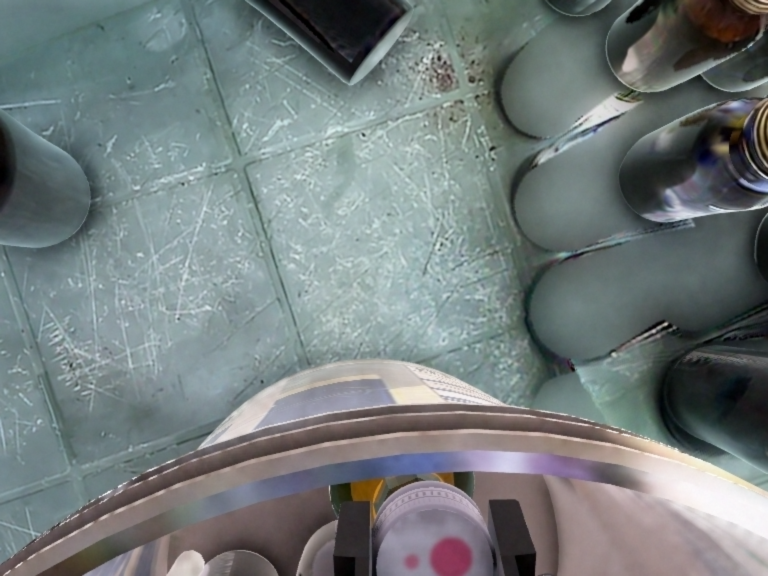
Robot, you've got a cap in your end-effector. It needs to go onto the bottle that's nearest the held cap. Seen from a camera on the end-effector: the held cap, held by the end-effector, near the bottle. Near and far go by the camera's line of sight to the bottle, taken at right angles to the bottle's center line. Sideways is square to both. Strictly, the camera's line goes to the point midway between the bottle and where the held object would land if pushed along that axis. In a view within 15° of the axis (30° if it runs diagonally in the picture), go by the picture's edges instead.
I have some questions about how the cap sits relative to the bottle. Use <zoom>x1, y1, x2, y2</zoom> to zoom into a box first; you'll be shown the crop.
<zoom>370, 386, 560, 576</zoom>
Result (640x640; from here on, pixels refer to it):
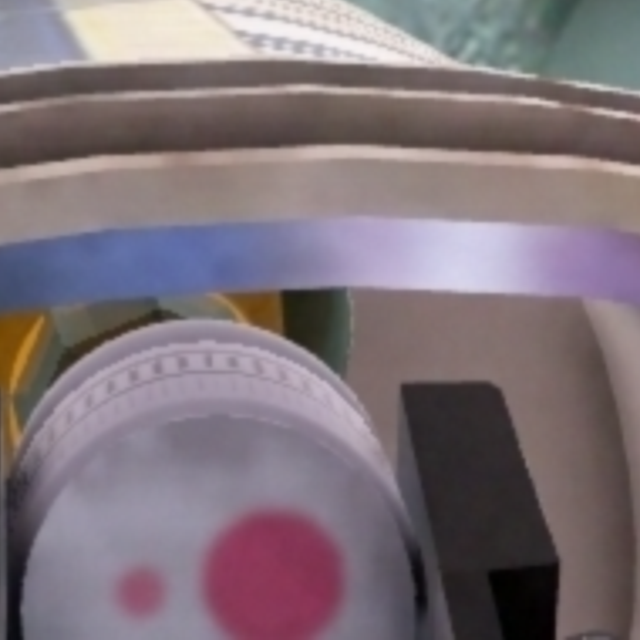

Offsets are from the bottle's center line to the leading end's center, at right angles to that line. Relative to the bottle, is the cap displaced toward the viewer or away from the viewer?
Toward the viewer

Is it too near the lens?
Yes

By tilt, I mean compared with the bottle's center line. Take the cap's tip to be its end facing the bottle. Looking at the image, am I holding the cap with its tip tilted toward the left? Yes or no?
No

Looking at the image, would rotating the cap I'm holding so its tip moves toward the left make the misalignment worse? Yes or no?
No

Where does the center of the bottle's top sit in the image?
(158, 445)

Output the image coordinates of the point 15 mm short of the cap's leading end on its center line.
(214, 591)

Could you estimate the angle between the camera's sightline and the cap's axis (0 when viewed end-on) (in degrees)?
20°

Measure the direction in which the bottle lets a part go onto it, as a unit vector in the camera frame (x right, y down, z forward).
[-0.10, 0.01, 1.00]

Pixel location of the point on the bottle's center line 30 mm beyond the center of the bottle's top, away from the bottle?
(216, 570)

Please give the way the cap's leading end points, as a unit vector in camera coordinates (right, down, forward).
[-0.01, -0.01, 1.00]

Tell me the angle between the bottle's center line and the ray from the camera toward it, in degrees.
19°

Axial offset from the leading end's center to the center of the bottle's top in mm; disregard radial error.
30.3 mm

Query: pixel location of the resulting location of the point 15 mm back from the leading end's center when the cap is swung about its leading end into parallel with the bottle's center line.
(234, 587)

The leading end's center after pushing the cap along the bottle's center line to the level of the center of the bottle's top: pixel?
(143, 393)
